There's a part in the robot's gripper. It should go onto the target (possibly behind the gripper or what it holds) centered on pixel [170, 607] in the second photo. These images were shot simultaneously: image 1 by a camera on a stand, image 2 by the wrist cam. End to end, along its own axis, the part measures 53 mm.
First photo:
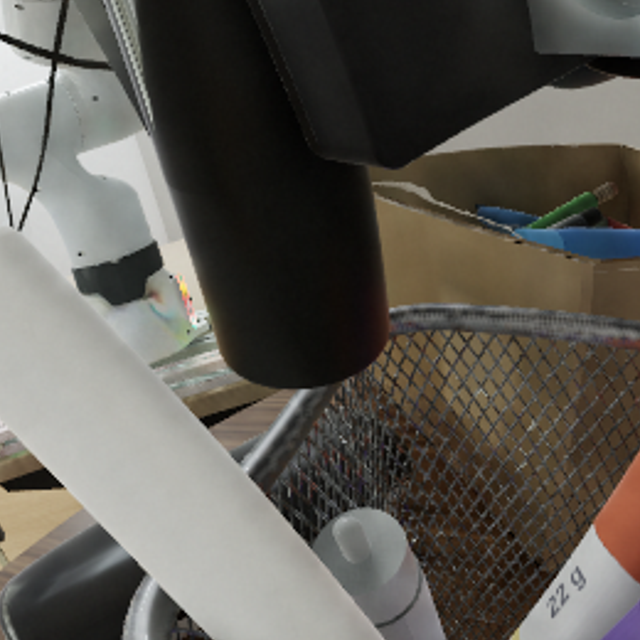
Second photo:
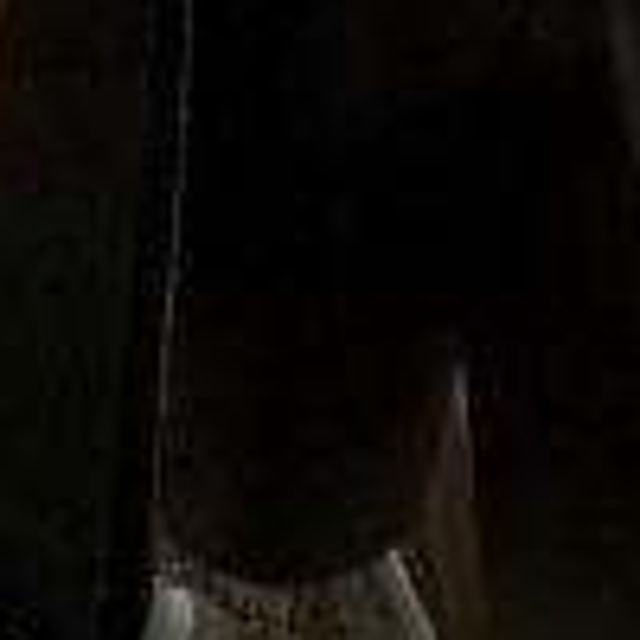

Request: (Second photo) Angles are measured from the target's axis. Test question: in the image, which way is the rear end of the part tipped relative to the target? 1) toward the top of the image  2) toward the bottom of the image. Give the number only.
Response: 1
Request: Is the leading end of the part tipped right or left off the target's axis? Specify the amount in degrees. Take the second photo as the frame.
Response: Right, 12°
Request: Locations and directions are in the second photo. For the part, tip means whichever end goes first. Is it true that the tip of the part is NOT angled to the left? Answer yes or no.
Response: yes
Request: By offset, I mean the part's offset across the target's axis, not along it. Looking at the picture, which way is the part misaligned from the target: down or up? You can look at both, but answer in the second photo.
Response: Up
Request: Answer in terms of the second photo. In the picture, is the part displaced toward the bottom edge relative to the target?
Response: No
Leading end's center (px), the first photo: (303, 330)
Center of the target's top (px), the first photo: (347, 521)
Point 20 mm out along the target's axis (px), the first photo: (330, 388)
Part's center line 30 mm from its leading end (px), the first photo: (233, 54)
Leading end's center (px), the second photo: (280, 450)
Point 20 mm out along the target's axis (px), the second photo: (241, 526)
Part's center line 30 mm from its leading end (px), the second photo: (330, 110)
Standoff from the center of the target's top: 28.1 mm
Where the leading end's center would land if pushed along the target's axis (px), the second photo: (174, 577)
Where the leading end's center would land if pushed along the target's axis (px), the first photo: (333, 529)
